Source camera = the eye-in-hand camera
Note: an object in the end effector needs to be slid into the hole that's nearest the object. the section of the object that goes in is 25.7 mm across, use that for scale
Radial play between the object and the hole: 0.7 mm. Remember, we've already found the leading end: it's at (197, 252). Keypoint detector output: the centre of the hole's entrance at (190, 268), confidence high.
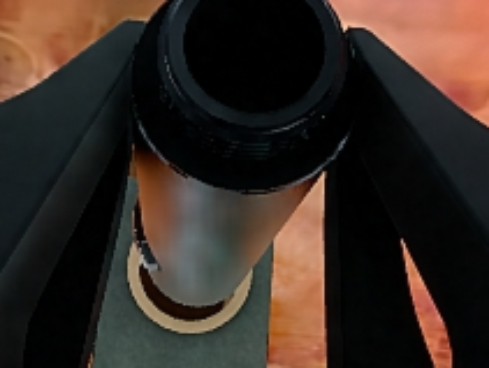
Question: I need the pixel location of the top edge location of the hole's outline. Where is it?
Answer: (189, 217)
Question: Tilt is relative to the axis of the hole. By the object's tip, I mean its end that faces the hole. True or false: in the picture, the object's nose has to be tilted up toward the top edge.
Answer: False
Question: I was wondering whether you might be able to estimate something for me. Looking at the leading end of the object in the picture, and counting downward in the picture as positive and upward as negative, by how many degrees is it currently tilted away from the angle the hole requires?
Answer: -4°
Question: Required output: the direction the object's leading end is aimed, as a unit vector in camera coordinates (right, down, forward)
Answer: [-0.02, 0.36, 0.93]
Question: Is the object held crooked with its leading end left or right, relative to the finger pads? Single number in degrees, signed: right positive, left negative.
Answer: 0
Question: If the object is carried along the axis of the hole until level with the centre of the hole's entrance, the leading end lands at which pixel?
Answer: (189, 268)
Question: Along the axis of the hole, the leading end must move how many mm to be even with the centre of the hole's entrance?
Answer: Unclear from nearly end-on: probably 3 to 31 mm. A look from the side would help.
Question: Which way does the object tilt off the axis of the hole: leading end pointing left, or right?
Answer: Right
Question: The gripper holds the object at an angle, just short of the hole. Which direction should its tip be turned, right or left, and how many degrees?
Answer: Left, 4 degrees
